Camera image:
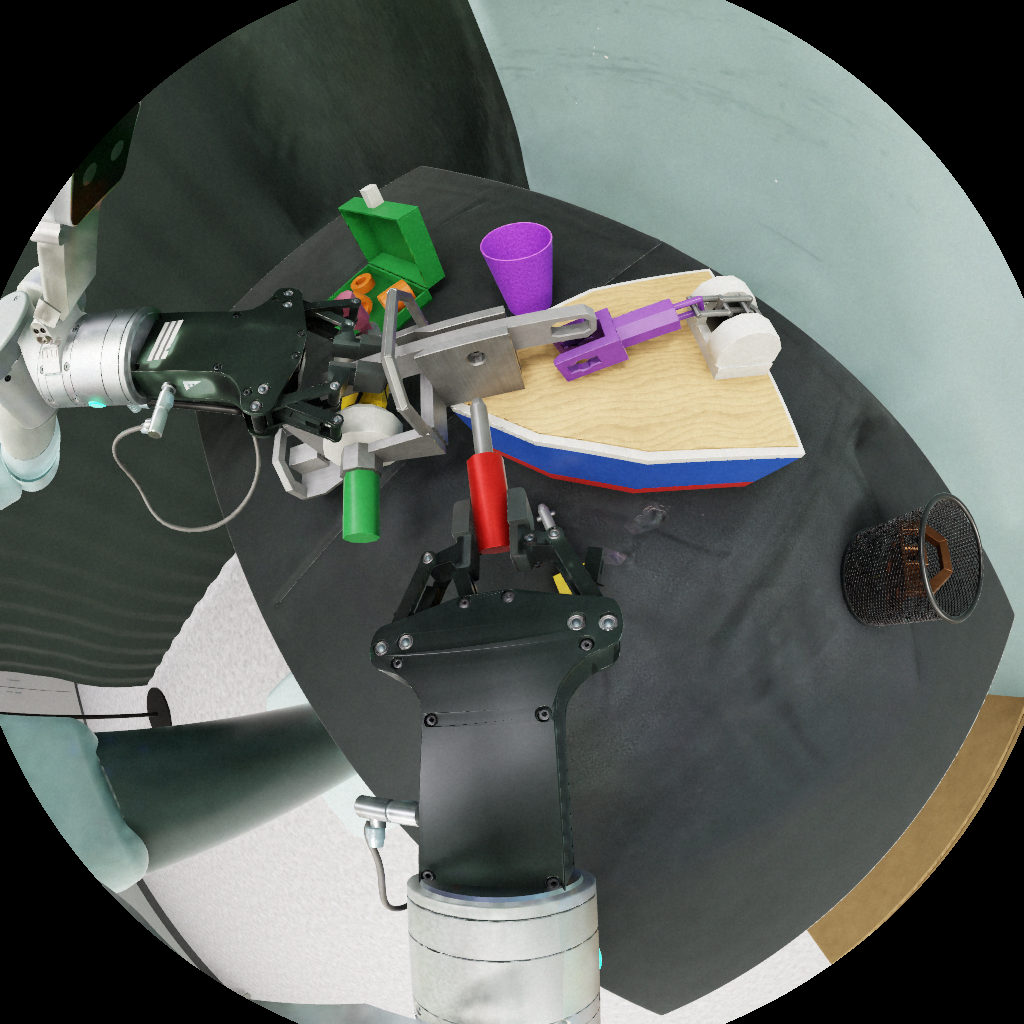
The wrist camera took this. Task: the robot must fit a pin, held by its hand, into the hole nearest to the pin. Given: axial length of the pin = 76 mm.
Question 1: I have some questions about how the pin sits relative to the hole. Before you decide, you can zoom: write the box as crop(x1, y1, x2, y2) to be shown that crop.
crop(390, 310, 520, 440)
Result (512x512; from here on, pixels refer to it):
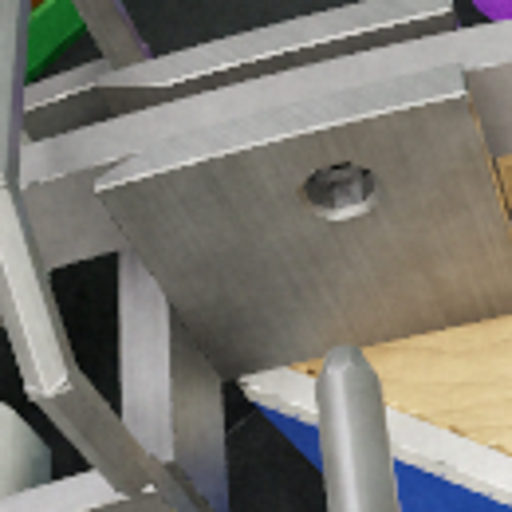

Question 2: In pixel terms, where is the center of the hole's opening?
(340, 191)

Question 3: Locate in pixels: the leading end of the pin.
(344, 352)

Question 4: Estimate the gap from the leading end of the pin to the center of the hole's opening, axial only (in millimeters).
25.0 mm

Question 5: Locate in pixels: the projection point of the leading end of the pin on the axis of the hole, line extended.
(356, 341)

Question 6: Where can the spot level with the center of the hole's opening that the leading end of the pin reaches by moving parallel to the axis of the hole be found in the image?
(329, 203)

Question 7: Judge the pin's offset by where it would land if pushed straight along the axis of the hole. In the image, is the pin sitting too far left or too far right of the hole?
Left

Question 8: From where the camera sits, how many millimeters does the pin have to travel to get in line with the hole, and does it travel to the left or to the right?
1.6 mm, to the right

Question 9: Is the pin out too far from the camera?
Yes

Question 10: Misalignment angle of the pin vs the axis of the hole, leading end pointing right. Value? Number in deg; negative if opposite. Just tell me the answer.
-1
